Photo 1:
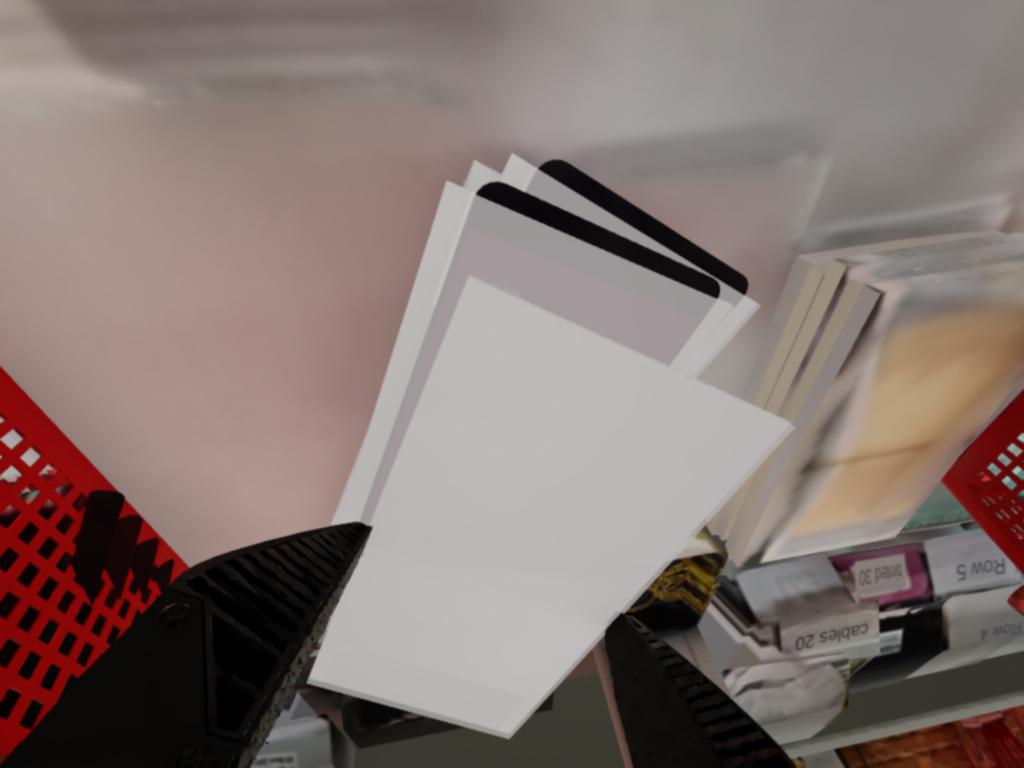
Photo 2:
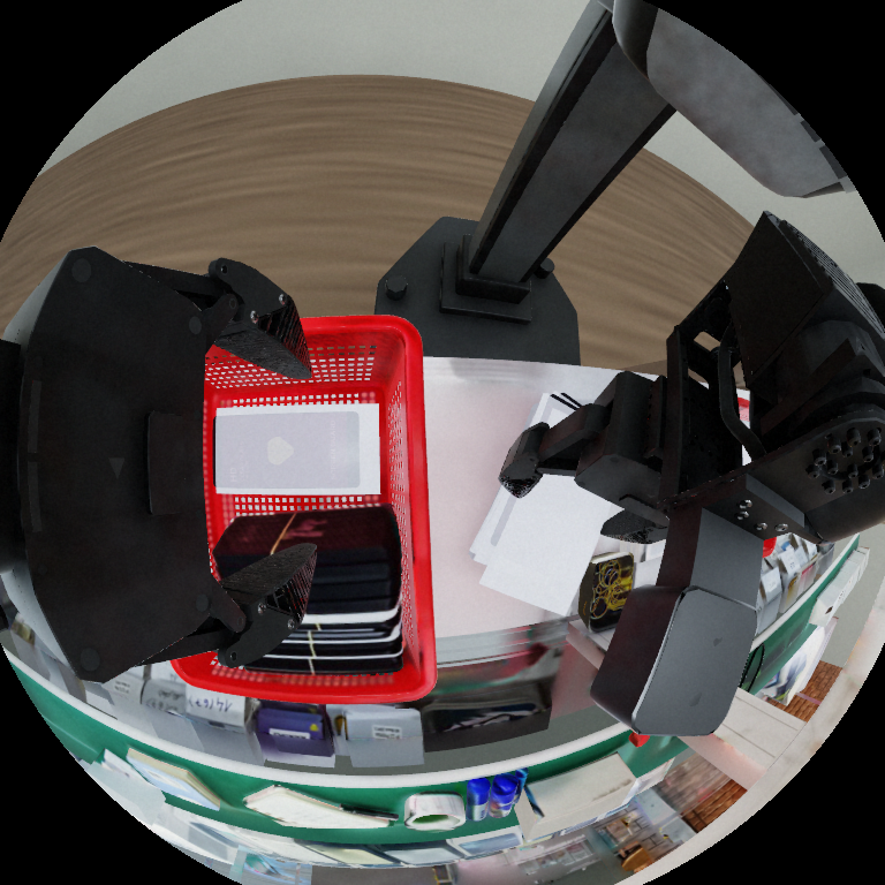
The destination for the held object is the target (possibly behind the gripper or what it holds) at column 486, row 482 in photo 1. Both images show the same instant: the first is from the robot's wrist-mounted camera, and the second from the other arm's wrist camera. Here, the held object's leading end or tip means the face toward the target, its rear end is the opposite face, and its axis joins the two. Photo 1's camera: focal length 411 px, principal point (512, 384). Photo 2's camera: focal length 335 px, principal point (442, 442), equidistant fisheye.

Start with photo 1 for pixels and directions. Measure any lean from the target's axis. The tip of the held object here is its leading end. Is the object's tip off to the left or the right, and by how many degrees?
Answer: The right, 11°
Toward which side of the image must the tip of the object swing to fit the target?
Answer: Left
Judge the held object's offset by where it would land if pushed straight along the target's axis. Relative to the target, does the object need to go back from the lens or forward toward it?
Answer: Forward toward the lens, 16 mm.
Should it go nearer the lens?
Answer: Yes
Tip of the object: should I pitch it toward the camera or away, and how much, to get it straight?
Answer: Toward, 10°
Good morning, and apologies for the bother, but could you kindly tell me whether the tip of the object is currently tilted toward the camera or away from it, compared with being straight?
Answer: Away
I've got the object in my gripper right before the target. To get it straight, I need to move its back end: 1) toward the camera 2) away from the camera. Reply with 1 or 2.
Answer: 2
